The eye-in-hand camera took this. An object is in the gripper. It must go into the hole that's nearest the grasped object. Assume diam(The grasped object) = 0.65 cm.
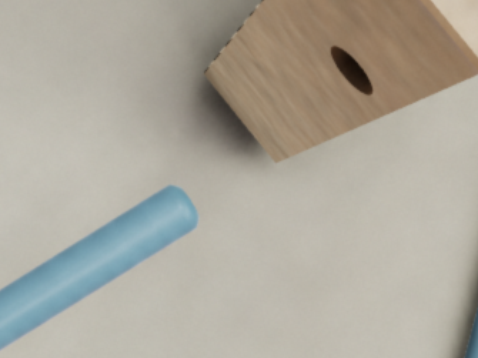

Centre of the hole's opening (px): (351,70)
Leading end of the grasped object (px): (189,202)
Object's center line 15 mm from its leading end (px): (88,264)
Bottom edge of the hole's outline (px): (371,94)
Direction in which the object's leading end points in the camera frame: [0.85, -0.52, 0.09]
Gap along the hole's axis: 29.3 mm
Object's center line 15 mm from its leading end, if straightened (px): (96,276)
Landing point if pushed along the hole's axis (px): (365,61)
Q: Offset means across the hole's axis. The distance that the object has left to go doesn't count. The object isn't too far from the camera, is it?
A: No, it isn't.
